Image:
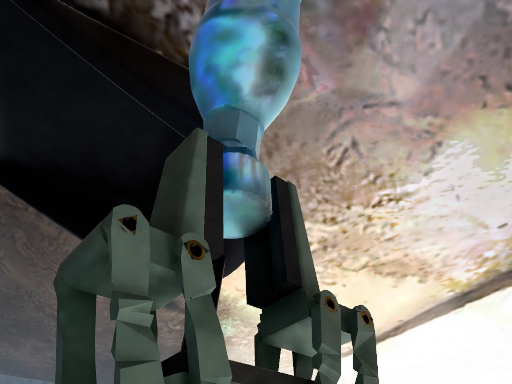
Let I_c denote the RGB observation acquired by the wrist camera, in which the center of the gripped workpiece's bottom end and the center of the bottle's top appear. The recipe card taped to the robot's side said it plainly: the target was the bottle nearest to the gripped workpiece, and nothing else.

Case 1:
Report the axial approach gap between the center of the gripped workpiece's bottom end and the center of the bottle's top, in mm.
13.0 mm
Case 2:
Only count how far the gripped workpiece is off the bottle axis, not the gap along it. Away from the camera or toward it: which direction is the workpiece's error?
Toward the camera.
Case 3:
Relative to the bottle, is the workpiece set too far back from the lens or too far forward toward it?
Too far forward toward the lens, 2.7 mm.
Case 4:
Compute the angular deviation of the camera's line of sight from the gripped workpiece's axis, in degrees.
48°
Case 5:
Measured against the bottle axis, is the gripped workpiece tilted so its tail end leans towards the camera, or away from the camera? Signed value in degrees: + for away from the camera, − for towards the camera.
-7
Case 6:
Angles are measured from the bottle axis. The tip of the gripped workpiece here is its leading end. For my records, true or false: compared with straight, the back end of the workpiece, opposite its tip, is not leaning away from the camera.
True
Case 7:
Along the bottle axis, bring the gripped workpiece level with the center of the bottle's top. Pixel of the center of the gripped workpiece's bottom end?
[235, 154]
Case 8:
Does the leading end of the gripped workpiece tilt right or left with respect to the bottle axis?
Left
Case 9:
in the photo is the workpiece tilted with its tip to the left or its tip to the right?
left
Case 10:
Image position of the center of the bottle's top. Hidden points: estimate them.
[228, 157]
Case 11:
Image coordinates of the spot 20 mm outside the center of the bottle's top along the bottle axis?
[221, 195]
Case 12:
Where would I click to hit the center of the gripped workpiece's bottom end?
[231, 179]
